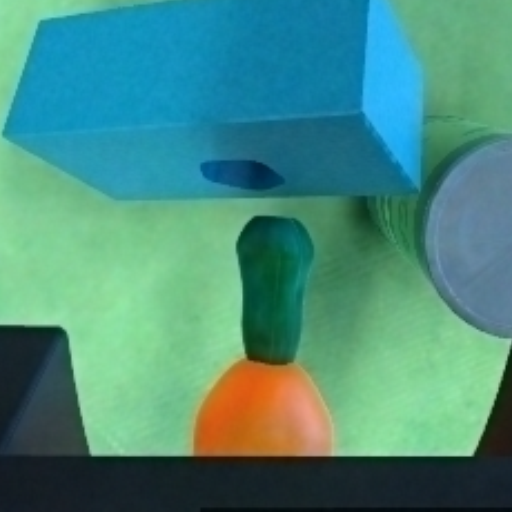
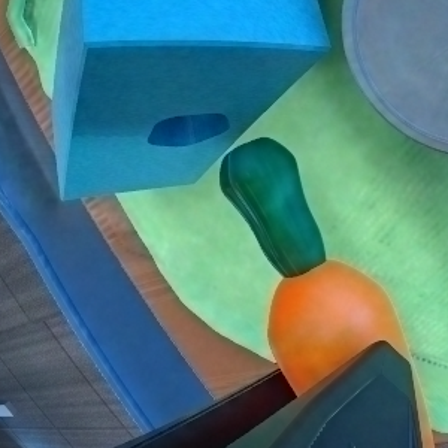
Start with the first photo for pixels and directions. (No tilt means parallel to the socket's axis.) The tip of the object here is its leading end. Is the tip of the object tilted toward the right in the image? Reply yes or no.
no
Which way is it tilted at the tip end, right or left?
left
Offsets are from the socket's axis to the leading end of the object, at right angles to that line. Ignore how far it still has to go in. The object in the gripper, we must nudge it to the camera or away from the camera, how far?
To the camera, 7.6 mm.
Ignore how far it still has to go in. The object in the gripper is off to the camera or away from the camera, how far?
Away from the camera, 7.6 mm.
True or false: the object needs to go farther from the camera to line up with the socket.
False
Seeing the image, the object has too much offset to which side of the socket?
The right
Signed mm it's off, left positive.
-8.5 mm
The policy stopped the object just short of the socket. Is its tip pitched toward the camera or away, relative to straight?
Its tip is pitched toward the camera.
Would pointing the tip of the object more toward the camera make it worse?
Yes
